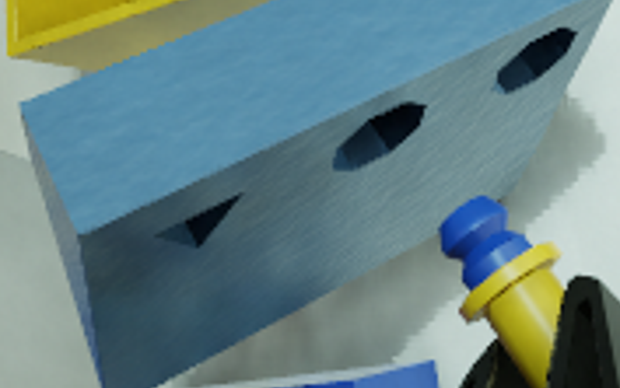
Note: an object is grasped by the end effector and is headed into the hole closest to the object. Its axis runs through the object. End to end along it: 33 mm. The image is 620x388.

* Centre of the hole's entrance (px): [379, 137]
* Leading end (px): [462, 212]
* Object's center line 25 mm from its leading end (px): [547, 335]
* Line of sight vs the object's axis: 78°
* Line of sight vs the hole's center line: 70°
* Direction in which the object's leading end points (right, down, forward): [-0.54, -0.71, 0.45]
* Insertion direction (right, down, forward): [-0.52, -0.70, 0.50]
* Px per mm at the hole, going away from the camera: 1.8
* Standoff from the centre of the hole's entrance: 20.8 mm
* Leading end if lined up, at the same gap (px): [440, 229]
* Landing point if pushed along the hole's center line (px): [400, 120]

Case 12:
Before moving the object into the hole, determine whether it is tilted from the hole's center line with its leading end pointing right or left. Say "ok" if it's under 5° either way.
ok

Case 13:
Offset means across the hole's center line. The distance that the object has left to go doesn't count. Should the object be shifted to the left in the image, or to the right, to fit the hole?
It should be shifted to the left.
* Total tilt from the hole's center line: 3°
